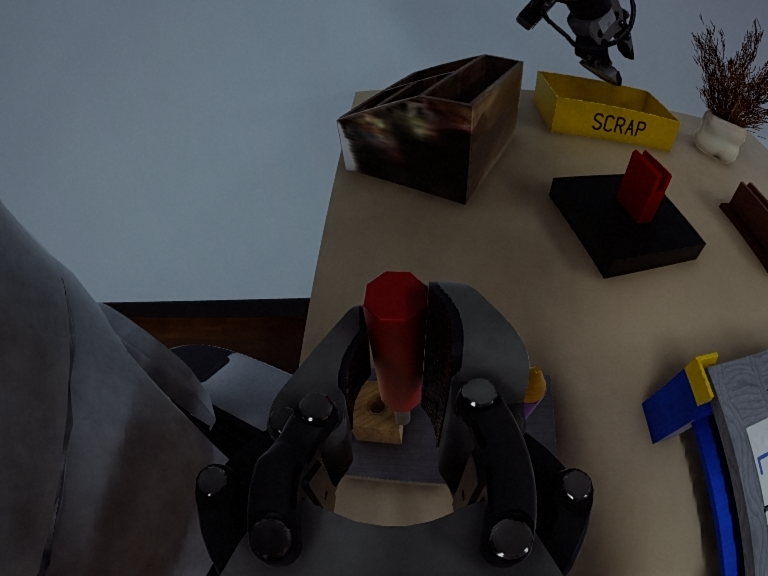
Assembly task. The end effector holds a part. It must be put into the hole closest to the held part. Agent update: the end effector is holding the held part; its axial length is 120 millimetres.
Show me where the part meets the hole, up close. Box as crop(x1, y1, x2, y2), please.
crop(370, 370, 490, 490)
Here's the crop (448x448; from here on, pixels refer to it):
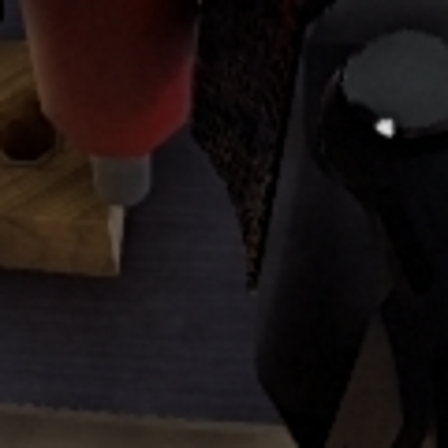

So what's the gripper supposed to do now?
Shift the part 13.1 mm to the left and 13.8 mm further from the camera. Then push it straight in.

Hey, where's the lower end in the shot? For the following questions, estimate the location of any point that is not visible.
(122, 181)

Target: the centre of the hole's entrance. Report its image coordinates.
(24, 127)

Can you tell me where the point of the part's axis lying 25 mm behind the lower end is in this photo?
(119, 129)

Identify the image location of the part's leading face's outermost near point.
(128, 207)

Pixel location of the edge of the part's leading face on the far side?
(116, 156)

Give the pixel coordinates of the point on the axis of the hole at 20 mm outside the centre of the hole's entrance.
(11, 80)

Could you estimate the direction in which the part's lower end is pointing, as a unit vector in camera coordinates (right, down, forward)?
[0.06, 0.60, 0.80]

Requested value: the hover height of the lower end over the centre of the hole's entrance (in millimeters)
4.6

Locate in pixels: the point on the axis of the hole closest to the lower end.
(21, 117)

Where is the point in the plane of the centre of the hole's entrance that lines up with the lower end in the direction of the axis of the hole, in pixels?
(123, 190)
